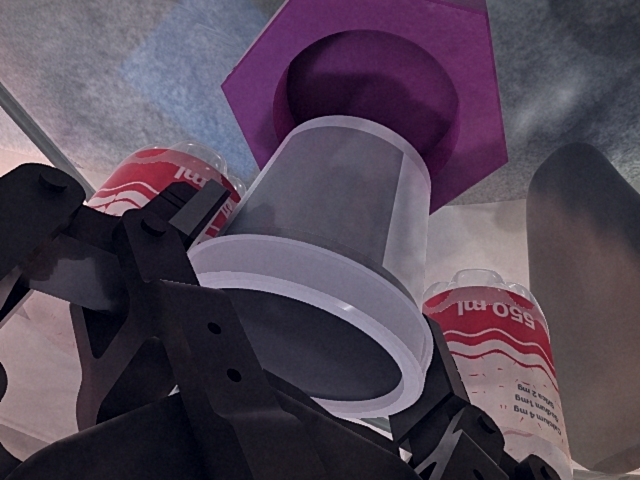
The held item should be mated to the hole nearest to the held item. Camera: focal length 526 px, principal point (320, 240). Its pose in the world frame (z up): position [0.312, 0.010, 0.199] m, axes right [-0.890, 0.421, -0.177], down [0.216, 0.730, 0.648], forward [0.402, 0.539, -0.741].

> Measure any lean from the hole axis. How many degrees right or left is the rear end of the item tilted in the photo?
4.9° left.

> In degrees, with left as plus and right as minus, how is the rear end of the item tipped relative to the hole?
+4.9°

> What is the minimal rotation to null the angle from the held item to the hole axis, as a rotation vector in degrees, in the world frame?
[6, -10, 0]

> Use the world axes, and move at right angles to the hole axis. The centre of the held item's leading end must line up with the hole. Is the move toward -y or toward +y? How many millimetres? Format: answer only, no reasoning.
-y, 13 mm

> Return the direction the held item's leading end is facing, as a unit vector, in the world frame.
[-0.17, -0.10, -0.98]

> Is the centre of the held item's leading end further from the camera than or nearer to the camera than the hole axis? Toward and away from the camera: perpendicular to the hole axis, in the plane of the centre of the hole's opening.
further

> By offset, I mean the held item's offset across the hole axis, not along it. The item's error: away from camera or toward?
Away from the camera.

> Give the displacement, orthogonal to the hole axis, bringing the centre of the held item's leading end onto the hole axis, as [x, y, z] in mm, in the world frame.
[-7.9, -12.6, 0.0]

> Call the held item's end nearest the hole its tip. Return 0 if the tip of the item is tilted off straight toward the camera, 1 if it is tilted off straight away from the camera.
0

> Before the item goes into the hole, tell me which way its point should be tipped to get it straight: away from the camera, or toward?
Away
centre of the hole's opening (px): (363, 124)
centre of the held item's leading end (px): (353, 176)
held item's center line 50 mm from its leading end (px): (309, 298)
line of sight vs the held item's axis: 45.4°
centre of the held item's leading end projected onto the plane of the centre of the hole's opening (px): (356, 162)
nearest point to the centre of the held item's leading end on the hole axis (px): (360, 137)
